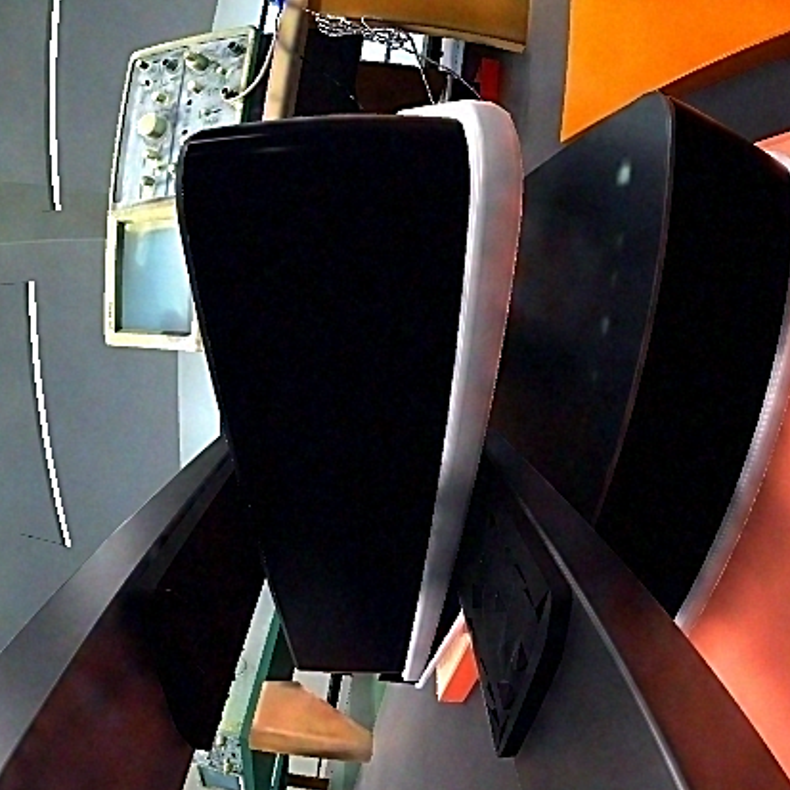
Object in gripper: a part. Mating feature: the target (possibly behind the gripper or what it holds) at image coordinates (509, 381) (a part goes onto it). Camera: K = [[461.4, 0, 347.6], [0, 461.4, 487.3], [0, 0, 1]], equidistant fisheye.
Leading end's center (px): [428, 365]
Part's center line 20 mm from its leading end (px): [340, 365]
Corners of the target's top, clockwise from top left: [492, 199], [671, 71], [494, 732], [438, 496]
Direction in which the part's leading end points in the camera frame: [1.00, 0.00, -0.04]

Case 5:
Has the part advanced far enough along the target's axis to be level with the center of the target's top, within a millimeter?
No
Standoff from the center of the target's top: 19 mm
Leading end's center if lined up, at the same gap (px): [428, 366]
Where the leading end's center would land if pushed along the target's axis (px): [509, 380]

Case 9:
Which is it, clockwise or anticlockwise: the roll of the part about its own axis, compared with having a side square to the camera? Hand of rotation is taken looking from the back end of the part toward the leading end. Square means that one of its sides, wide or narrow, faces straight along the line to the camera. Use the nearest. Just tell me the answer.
Clockwise

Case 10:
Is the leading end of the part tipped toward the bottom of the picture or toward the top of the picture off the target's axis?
Up

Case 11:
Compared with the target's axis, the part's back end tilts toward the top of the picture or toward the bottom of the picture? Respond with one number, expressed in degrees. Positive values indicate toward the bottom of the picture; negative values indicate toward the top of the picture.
8

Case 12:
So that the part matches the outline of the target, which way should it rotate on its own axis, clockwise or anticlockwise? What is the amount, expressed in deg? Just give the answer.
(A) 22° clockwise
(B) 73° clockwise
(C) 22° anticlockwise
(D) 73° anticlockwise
C

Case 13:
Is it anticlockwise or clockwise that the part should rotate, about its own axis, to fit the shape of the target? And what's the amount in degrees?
22° anticlockwise
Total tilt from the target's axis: 8°
